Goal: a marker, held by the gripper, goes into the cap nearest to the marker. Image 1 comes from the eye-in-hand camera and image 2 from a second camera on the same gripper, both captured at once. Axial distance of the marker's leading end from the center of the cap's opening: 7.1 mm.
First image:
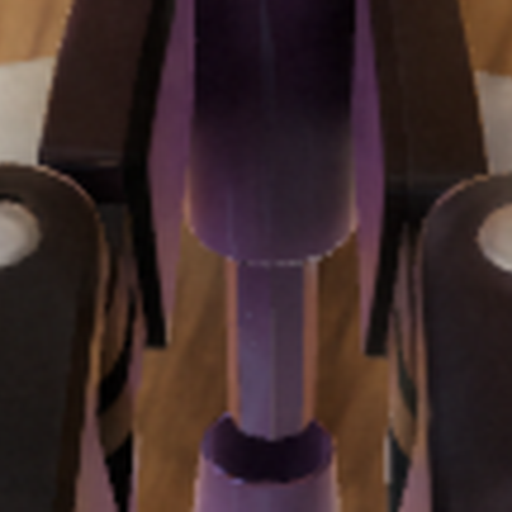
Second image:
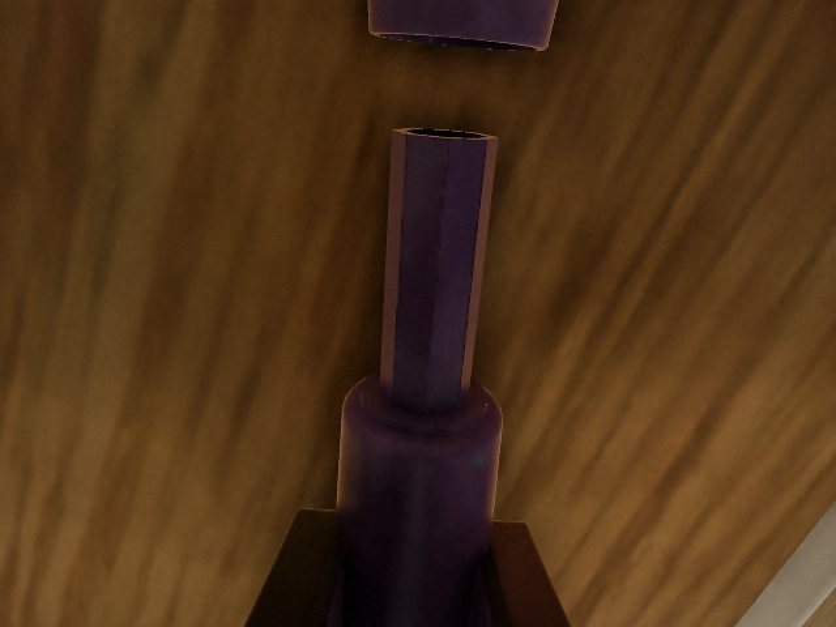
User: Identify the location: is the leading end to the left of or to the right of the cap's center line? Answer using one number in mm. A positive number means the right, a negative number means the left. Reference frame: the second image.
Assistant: -0.2

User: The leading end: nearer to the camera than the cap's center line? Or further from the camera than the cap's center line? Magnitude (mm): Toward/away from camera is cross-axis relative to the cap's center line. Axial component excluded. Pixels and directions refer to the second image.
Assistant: 2.0 mm nearer

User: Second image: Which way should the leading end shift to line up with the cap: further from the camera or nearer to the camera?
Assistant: further

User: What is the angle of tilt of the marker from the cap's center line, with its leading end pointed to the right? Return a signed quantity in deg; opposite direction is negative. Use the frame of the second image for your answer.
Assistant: -1

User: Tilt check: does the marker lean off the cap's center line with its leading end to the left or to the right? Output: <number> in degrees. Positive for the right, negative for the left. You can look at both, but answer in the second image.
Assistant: -1

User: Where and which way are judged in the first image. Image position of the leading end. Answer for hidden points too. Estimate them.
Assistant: [271, 412]

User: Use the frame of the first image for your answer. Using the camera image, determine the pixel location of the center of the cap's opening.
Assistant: [267, 445]

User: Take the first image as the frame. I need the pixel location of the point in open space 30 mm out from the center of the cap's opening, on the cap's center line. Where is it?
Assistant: [273, 235]

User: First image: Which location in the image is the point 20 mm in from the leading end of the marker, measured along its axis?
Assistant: [271, 271]

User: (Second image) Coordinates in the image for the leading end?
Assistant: [445, 133]

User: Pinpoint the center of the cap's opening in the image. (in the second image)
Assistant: [457, 42]

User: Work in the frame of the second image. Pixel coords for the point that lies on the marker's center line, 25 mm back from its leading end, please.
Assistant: [424, 390]

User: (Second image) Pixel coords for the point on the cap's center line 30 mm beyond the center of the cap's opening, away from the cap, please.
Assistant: [424, 360]

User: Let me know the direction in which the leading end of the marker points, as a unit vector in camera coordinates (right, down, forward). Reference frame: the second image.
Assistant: [0.07, -0.93, -0.37]

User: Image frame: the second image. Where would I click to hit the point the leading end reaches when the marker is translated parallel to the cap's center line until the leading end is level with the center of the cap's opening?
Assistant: [454, 40]

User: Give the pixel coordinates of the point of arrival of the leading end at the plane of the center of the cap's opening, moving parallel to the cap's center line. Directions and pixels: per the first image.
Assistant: [270, 457]

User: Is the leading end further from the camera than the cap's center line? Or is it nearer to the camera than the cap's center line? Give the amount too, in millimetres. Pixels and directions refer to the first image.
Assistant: 2.0 mm nearer

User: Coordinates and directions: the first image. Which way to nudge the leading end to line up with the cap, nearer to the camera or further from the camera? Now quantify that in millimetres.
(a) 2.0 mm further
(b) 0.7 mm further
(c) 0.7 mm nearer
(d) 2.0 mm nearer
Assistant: a

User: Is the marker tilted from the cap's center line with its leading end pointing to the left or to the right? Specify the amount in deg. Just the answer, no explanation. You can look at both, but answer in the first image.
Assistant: 1° right

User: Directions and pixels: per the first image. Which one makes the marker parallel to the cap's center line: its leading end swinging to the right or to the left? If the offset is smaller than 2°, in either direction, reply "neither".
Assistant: neither
